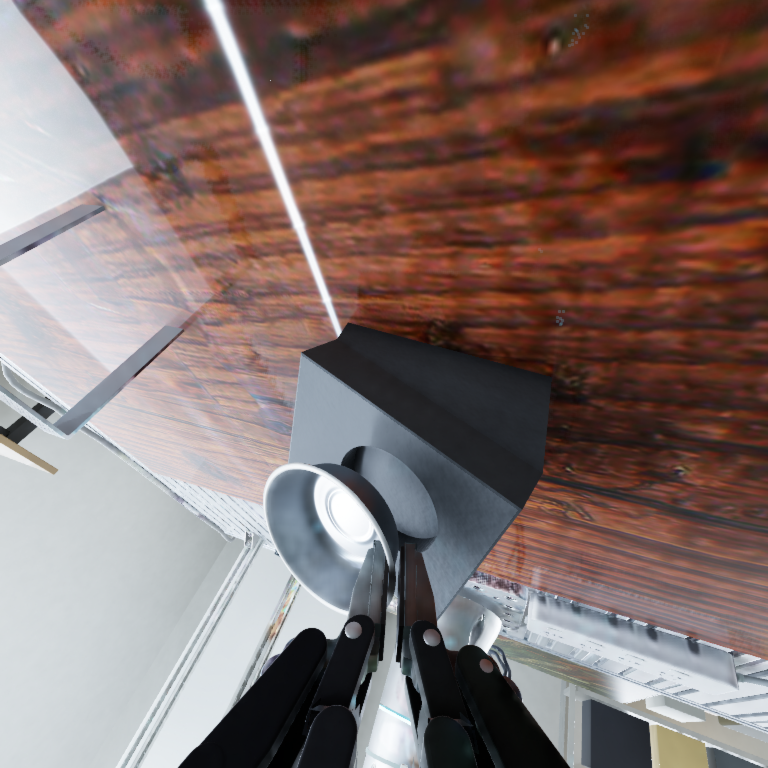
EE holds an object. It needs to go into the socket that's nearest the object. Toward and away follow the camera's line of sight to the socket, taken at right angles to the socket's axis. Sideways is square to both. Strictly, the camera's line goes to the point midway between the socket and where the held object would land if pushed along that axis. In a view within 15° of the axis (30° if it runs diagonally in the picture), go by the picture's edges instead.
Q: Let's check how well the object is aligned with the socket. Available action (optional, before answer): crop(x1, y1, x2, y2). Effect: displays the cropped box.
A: crop(240, 320, 510, 590)
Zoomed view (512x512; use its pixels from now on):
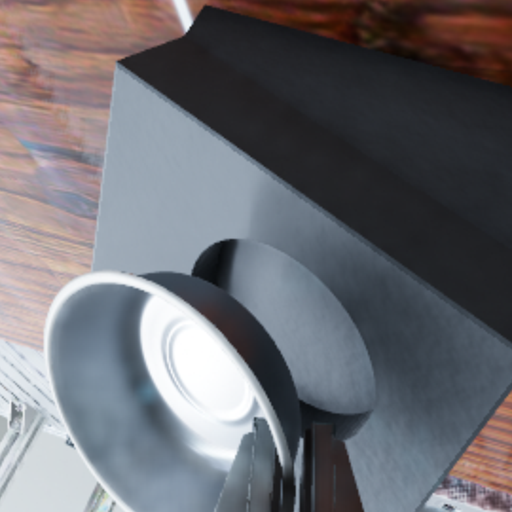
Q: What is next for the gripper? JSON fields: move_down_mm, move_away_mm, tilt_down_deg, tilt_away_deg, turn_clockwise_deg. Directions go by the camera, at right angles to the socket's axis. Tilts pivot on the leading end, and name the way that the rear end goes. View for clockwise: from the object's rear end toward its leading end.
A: {"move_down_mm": 6.2, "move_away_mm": 10.7, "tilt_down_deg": -1, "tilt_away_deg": 7, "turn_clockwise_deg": 0}
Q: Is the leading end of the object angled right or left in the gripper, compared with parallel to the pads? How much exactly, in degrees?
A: 29 degrees right
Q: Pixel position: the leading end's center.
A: x=210, y=369
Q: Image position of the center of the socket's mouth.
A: x=273, y=342
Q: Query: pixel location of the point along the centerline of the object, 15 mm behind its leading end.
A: x=172, y=404
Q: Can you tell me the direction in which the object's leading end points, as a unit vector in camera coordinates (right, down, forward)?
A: [0.54, -0.28, 0.79]
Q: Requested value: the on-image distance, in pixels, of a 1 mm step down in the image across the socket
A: 3.5
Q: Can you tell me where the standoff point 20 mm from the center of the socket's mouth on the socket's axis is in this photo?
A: x=229, y=384
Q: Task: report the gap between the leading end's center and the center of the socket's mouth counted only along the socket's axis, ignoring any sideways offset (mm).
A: 27.9
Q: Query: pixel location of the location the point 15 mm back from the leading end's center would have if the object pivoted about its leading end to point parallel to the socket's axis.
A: x=168, y=406
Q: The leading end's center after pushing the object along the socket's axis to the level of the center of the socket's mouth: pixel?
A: x=275, y=310
